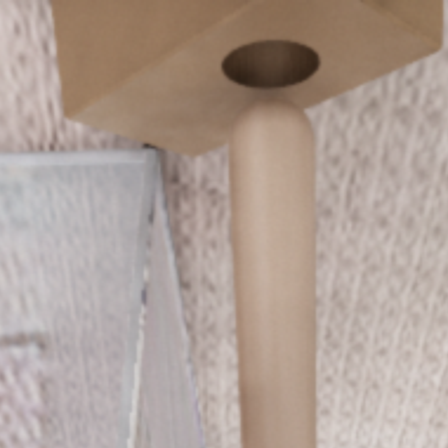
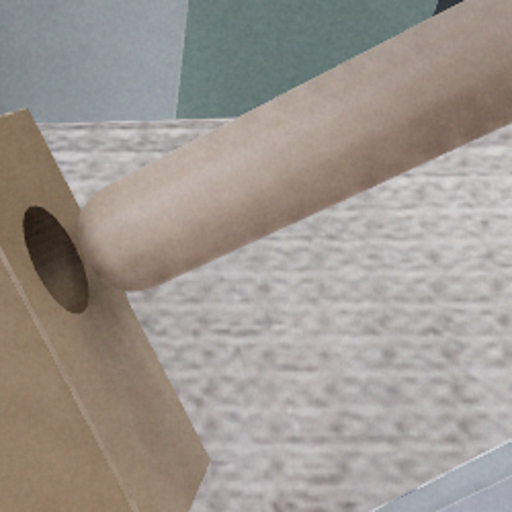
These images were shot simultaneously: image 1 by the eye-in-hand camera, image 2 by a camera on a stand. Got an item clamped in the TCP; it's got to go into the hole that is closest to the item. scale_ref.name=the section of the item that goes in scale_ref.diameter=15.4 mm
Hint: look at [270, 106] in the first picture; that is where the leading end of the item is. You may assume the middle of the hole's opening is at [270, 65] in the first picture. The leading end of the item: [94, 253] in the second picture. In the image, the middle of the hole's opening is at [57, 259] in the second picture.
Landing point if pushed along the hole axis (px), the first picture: [269, 72]
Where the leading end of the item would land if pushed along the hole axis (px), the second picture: [65, 267]
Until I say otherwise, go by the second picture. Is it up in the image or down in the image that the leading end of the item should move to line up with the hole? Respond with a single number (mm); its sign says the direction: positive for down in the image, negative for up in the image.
-1.6
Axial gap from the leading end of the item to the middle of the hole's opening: 4.8 mm
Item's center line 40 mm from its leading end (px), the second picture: [368, 120]
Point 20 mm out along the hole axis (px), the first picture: [274, 206]
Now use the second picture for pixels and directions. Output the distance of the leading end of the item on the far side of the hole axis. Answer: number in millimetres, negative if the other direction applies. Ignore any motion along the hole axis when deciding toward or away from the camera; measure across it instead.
1.5
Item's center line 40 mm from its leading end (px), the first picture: [277, 360]
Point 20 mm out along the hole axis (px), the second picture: [183, 198]
